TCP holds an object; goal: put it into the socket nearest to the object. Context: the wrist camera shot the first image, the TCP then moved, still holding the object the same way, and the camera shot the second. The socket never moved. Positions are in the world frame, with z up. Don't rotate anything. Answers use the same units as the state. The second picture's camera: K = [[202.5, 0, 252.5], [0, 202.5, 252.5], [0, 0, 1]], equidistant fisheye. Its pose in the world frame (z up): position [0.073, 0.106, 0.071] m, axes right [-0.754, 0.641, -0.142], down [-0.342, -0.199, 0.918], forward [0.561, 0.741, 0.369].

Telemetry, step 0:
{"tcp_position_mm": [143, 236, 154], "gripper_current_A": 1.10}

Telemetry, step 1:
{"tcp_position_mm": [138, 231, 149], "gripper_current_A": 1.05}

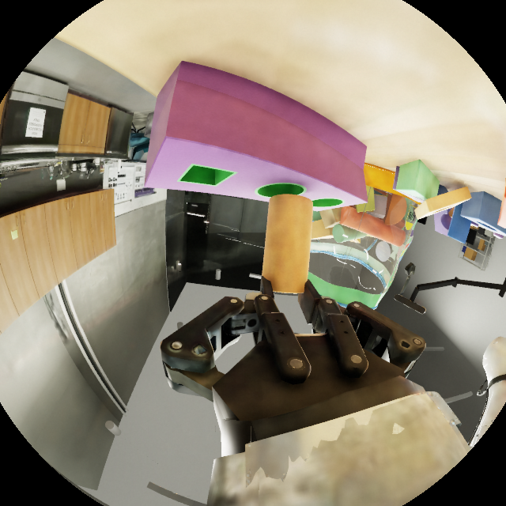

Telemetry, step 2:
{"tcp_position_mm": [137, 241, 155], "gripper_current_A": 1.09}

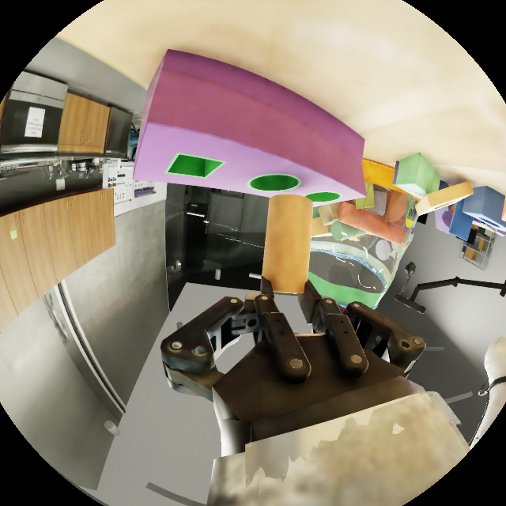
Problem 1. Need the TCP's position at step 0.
[143, 236, 154]
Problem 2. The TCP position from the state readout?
[137, 241, 155]
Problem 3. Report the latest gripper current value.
1.09 A
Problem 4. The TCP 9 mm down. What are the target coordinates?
[137, 241, 146]
